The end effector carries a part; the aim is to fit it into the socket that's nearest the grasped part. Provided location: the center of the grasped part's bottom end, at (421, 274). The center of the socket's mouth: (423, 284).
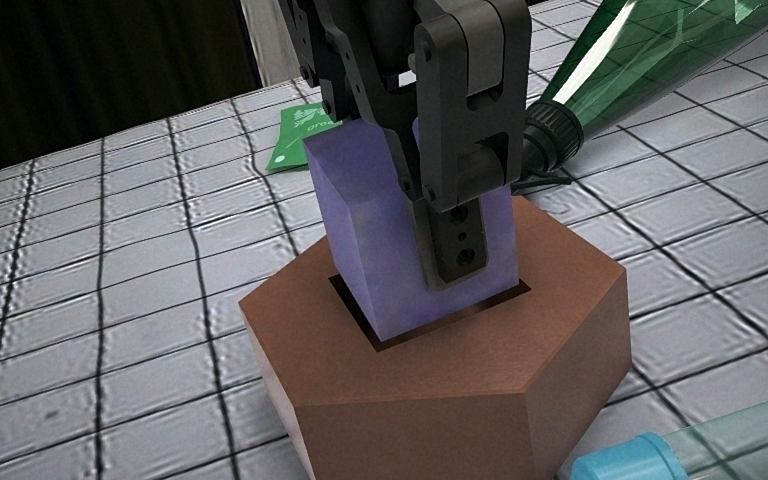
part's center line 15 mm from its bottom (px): (414, 240)
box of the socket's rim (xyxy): [323, 227, 533, 353]
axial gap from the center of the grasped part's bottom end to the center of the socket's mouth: 4.2 mm
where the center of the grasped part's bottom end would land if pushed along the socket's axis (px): (423, 284)
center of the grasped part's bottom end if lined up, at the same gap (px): (421, 274)
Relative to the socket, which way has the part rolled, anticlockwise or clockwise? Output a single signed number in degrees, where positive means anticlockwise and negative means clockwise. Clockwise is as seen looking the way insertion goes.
0
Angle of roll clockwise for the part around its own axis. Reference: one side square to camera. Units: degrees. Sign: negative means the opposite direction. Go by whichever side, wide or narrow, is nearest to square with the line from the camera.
-19
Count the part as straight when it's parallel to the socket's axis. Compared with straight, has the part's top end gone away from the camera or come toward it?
Toward
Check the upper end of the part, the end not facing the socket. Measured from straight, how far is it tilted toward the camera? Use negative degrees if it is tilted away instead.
7°
